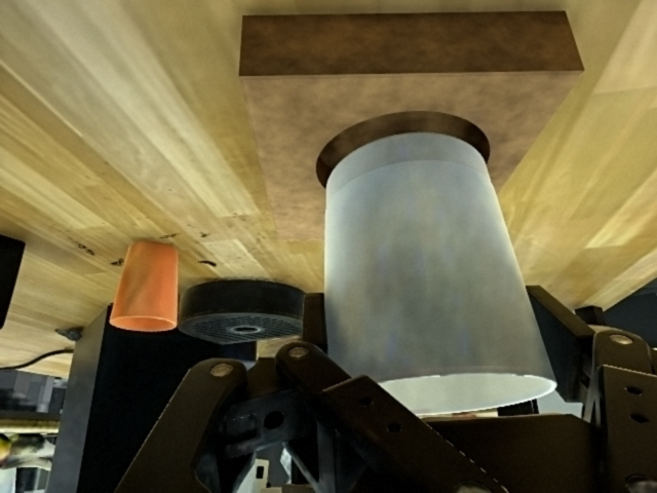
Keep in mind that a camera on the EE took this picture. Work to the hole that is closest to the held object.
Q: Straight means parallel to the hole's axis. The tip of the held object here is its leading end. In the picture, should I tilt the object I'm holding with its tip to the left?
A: No

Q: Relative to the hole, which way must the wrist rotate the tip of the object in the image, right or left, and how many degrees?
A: Right, 2 degrees

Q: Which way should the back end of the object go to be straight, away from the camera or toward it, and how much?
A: Away from the camera, 5 degrees.

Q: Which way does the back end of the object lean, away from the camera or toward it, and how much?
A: Toward the camera, 5 degrees.

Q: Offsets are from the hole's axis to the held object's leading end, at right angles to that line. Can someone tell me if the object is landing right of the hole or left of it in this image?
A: It's landing right of it.

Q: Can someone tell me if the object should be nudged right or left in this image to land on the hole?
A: It should be nudged left.

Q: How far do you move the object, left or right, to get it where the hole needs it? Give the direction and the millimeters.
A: 0.6 mm left

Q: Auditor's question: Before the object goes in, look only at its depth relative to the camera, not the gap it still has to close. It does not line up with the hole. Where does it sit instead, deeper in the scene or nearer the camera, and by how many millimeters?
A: Deeper in the scene, 4.4 mm
